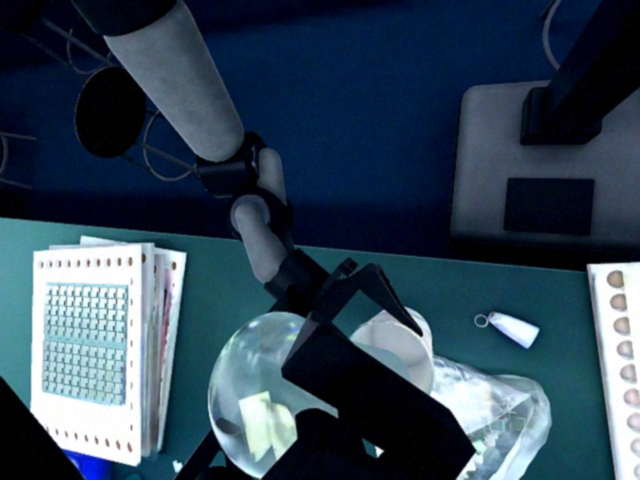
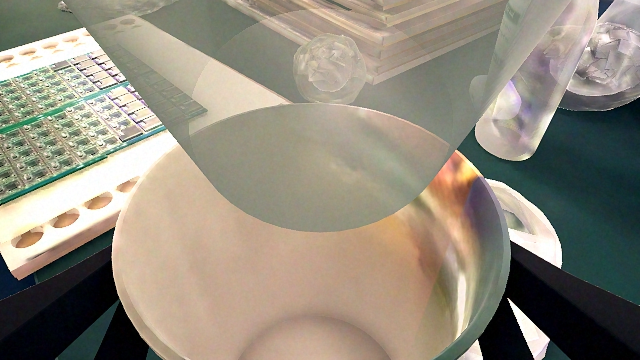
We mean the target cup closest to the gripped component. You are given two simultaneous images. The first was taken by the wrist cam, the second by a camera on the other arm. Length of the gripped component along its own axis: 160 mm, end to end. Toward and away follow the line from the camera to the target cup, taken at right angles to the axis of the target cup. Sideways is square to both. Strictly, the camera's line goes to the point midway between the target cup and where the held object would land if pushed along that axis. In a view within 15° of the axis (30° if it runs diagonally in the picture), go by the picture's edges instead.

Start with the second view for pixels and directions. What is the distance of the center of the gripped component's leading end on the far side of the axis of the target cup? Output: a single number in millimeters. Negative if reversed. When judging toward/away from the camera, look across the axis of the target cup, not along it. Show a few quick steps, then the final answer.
The second view: leading end at [320, 106], target cup at [312, 204]
The first view: leading end at [381, 381], target cup at [384, 367]
Let g be the gap along the axis, d the offset away from the second view's camera, and s the offset to the right in the second view
s ≈ 1.8 mm
In the second view it looks 19.5 mm out along the axis: 0.7 g + 0.72 d - 0.01 s = 19.5
In the first view it looks 2.6 mm across the axis (right is positive): 0.97 d - 0.26 s = 2.6
Solving: g = 24.6 mm, d = 3.2 mm
Answer: 3.2
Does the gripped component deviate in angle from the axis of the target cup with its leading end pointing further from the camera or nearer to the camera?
Further
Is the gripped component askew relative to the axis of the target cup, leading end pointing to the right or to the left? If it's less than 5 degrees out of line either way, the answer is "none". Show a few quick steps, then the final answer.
Leading end at [320, 106]
10 mm back along its center line: [320, 73]
If it were straight, that would be at [320, 59]
The difference has a component of 0.7 px to the left
At about 5.57 px/mm, that's 0.7 / 5.57 = 0.1 mm
Its tail end leans asin(0.1 / 10) = 1° that way, so its leading end points to the right
Answer: none
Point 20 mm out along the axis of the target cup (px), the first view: [380, 375]
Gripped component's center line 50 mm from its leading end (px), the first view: [351, 383]
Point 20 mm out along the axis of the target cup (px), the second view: [311, 134]
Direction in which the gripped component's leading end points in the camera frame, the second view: [0.01, 0.41, 0.91]
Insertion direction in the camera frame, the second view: [0.00, 0.74, 0.67]
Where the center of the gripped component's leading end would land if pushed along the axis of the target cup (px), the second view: [320, 195]
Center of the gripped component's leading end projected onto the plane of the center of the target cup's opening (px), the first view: [385, 371]
